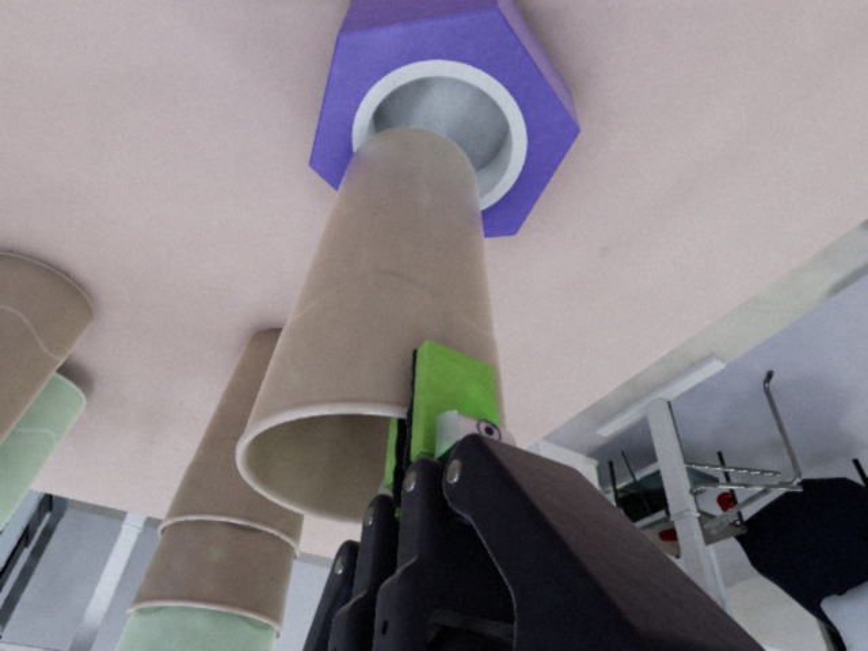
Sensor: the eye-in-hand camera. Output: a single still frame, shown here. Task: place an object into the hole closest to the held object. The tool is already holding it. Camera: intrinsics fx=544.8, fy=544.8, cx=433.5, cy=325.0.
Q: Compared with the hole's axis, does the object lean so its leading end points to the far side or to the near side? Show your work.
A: If it were straight, the object would be seen about 34° from end-on
It's seen about 36° from end-on
Its back end leans 36 - 34 = 2° to the far side, so its leading end points to the near side
Answer: Near side
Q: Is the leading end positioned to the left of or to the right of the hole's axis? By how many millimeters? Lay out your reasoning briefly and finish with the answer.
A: Leading end at [412, 184], hole at [439, 149]
Gap along the axis ≈ 1.2 mm
Pushed straight in, it lands at [412, 183]
Its miss has a component of 22.6 px left
Scale that way ≈ 2.0 px/mm
Offset = 22.6 / 2.0 = 11.3 mm
Answer: Left, 11.3 mm
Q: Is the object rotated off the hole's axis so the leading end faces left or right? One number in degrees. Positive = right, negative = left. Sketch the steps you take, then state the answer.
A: Leading end at [412, 184]
50 mm back along its center line: [403, 251]
If it were straight, that would be at [403, 248]
The difference has a component of 0.6 px right
At about 2.21 px/mm, that's 0.6 / 2.21 = 0.3 mm
Its back end leans asin(0.3 / 50) = 0° that way
Answer: 0
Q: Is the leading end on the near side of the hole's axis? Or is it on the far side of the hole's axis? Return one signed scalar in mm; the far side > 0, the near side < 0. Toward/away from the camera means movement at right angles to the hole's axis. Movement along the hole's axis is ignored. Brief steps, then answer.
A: Leading end at [412, 184], hole at [439, 149]
Gap along the axis ≈ 1.2 mm
Pushed straight in, it lands at [412, 183]
Its miss has a component of 37.0 px to the far side
Scale that way ≈ 1.75 px/mm
Offset = 37.0 / 1.75 = 21.1 mm
Answer: +21.1
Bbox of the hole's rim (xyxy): [366, 76, 512, 209]
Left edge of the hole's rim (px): [366, 139]
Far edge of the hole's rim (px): [431, 208]
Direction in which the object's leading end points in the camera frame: [0.05, -0.77, 0.64]
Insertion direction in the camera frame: [0.05, -0.75, 0.66]
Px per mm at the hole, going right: 2.1
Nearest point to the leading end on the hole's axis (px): [438, 150]
